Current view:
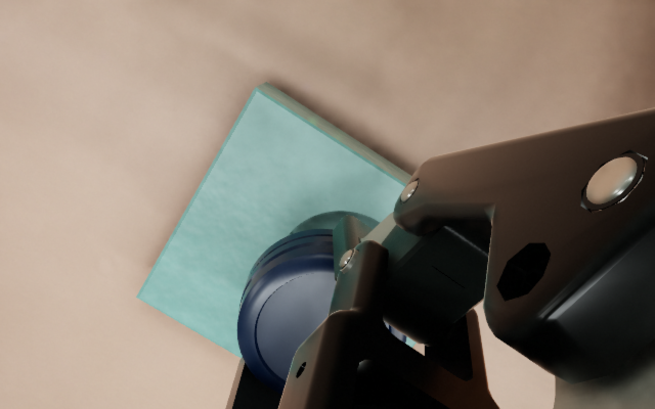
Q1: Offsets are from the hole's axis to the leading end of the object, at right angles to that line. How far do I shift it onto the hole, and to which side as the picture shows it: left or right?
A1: 5.3 mm to the right
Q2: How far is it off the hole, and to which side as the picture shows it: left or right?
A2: 5.3 mm to the left
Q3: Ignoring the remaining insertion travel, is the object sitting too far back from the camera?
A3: No.
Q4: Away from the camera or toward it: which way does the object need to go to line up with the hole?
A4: away
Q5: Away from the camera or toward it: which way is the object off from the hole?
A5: toward
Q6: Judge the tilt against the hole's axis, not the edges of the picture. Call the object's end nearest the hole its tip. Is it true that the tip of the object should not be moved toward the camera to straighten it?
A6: No
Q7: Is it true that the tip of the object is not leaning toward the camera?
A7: Yes
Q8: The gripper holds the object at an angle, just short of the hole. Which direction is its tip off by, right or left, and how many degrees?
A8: Left, 7 degrees
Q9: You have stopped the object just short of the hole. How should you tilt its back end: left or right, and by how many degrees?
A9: Left, 7°
